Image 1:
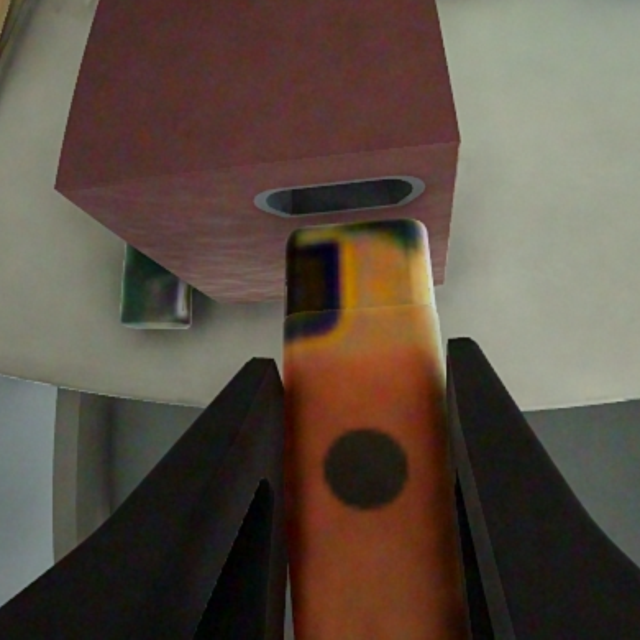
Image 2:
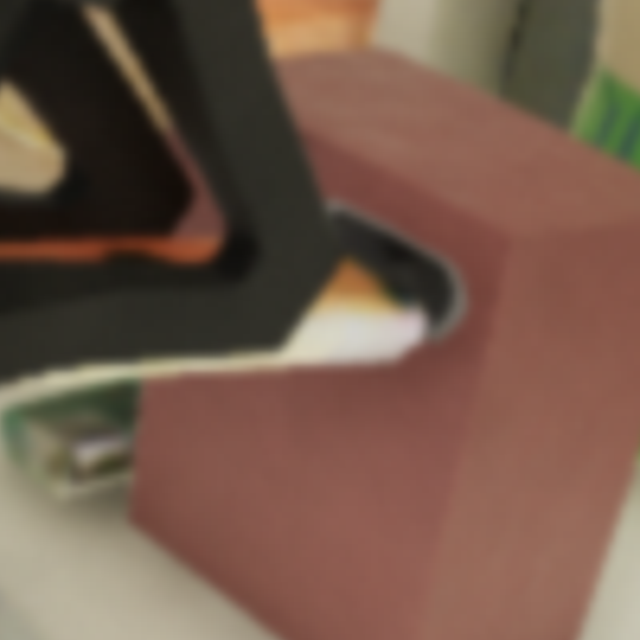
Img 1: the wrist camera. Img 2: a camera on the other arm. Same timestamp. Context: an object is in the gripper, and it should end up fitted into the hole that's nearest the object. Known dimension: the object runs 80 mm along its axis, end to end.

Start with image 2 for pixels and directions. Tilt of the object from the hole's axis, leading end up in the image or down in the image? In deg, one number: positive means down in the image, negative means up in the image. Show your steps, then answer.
Leading end at (363, 300)
10 mm back along its center line: (307, 300)
If it were straight, that would be at (305, 312)
The difference has a component of 11.6 px up in the image
At about 7.97 px/mm, that's 11.6 / 7.97 = 1.5 mm
Its rear end leans asin(1.5 / 10) = 9° that way, so its leading end points down in the image
Final answer: 9
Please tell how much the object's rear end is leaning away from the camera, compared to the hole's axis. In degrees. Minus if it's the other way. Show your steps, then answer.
If it were straight, the object would be seen about 47° from end-on
It's seen about 43° from end-on
Its rear end leans 47 - 43 = 4° towards the camera, so its leading end points away from the camera
Final answer: -4
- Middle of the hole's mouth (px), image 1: (339, 198)
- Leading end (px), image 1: (356, 234)
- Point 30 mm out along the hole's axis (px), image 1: (354, 391)
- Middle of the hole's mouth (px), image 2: (385, 270)
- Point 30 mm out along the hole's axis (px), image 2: (206, 308)
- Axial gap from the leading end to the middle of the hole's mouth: 5.4 mm
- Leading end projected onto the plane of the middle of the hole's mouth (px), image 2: (392, 293)
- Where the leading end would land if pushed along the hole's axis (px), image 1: (353, 203)
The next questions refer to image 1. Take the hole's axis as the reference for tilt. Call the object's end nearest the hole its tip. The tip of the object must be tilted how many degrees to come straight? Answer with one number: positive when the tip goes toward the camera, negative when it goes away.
+9°
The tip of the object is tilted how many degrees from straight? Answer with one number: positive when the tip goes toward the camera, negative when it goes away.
-9°
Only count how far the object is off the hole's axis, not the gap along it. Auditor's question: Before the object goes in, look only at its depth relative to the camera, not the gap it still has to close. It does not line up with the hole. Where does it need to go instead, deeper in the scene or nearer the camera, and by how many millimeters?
Nearer the camera, 2.4 mm
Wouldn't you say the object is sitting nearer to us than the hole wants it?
No
